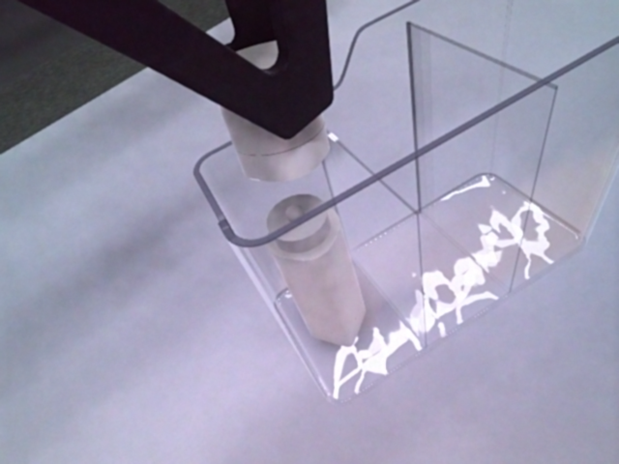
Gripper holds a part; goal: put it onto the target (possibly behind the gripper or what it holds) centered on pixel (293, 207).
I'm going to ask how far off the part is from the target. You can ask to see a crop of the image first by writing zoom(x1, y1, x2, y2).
zoom(200, 120, 350, 270)
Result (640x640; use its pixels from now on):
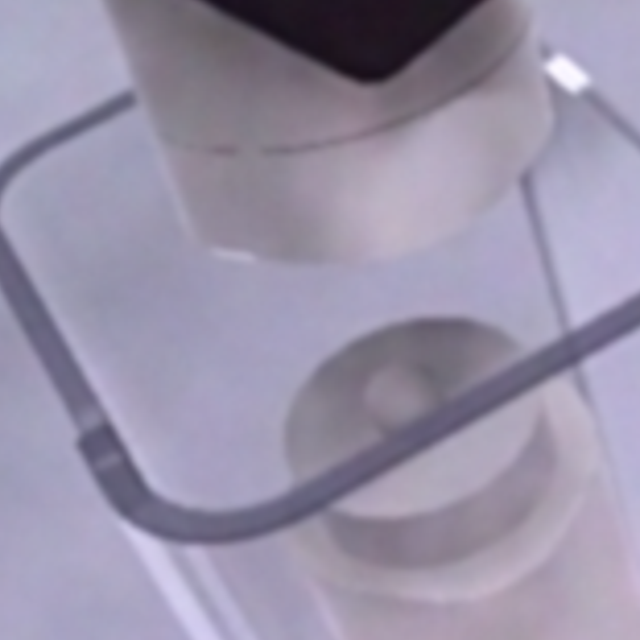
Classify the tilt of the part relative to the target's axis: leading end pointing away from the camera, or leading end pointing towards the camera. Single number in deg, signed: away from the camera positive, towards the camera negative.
-10
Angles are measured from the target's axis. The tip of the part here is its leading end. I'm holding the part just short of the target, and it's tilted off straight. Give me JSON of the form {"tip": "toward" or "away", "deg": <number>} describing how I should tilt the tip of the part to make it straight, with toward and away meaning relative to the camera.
{"tip": "away", "deg": 10}
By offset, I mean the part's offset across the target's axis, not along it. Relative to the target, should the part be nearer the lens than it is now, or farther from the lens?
Nearer
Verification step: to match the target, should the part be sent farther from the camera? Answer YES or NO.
NO
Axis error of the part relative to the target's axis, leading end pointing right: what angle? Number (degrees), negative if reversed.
-3
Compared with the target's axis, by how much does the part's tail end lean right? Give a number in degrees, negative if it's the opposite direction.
3
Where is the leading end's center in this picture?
(366, 162)
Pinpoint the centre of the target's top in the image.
(397, 376)
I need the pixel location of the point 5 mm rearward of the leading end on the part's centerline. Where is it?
(346, 91)
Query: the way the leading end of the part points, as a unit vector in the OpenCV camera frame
[0.22, 0.76, 0.61]
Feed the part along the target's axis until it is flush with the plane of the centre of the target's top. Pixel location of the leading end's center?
(435, 353)
